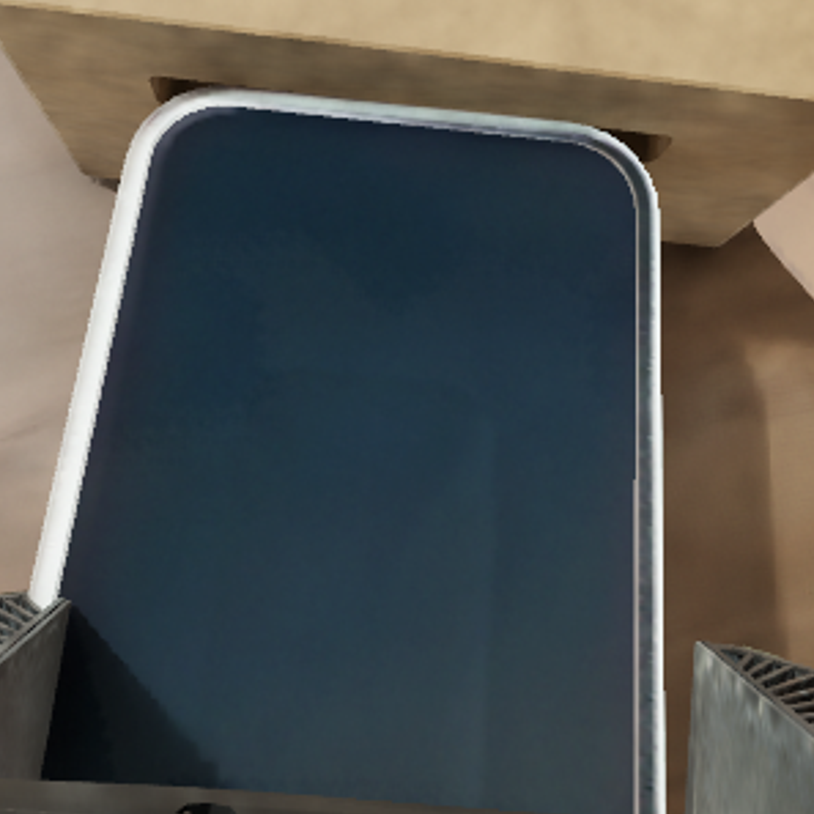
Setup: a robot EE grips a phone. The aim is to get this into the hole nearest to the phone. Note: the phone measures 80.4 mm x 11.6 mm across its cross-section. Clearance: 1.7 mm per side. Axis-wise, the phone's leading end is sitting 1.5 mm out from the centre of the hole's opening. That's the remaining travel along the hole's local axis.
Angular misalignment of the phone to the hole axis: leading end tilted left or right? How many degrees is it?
0°

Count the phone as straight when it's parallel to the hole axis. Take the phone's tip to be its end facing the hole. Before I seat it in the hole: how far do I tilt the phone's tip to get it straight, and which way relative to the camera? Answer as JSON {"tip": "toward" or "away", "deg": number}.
{"tip": "toward", "deg": 9}

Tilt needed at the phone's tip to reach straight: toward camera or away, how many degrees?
Toward, 9°

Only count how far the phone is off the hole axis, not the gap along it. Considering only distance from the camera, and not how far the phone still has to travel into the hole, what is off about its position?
It is too close to the camera

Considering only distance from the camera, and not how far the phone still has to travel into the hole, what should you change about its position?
Move it farther from the camera

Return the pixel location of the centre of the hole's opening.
(410, 122)

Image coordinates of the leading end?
(401, 117)

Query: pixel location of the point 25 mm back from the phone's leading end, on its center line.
(385, 263)

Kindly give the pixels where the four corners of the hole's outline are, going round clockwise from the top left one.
(146, 74), (676, 136), (652, 165), (159, 108)

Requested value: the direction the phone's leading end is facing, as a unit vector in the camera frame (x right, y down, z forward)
[0.09, -0.88, 0.46]

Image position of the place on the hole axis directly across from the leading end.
(409, 130)

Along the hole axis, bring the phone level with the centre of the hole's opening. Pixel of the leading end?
(402, 108)

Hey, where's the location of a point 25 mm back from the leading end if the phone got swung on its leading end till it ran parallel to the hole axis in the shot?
(384, 271)
